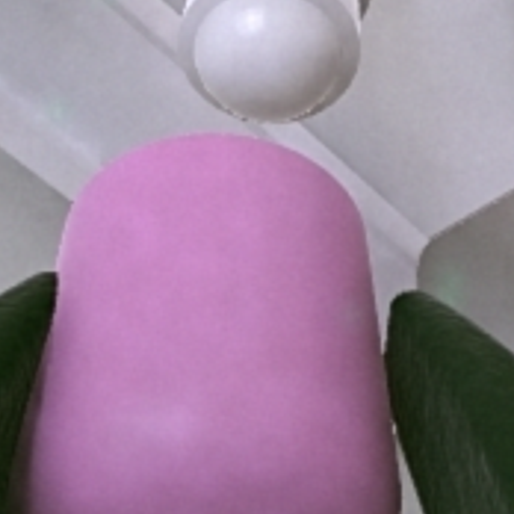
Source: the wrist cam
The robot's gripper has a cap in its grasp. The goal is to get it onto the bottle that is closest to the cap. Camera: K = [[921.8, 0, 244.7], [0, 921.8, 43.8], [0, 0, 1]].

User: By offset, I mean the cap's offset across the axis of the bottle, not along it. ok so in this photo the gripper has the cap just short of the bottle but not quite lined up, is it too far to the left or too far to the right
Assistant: too far to the left

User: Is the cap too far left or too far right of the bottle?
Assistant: left

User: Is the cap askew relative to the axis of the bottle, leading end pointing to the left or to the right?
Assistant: left

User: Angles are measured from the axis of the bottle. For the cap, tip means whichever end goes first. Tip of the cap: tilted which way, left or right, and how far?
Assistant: 4° to the left

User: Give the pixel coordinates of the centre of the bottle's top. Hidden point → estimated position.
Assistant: (263, 90)

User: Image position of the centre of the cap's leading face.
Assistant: (215, 251)

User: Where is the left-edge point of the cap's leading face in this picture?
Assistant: (63, 239)

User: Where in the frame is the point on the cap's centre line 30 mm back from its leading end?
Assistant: (205, 480)

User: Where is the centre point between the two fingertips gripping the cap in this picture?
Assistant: (211, 357)

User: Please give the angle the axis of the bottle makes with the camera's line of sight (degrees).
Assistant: 36 degrees

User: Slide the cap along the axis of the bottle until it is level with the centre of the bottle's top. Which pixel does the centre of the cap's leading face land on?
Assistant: (241, 81)

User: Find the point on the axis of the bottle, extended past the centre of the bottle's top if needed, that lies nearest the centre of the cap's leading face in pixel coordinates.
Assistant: (244, 261)
